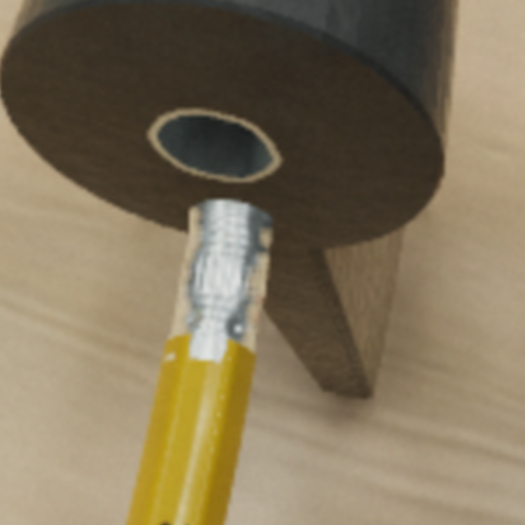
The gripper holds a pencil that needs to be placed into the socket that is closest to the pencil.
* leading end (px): [231, 218]
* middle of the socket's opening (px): [214, 147]
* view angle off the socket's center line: 61 degrees
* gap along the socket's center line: 9.2 mm
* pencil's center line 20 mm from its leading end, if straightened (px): [172, 432]
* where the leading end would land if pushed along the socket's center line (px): [252, 131]
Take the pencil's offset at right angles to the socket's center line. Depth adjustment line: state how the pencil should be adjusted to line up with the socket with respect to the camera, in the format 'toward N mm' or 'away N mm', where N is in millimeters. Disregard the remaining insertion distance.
away 4.9 mm
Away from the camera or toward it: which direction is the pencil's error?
Toward the camera.
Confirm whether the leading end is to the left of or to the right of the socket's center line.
right
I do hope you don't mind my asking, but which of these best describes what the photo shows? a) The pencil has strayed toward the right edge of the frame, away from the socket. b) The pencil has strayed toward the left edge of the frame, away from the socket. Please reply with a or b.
a
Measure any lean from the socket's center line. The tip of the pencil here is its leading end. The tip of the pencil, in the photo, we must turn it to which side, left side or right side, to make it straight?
right
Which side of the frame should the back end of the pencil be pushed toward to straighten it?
Left
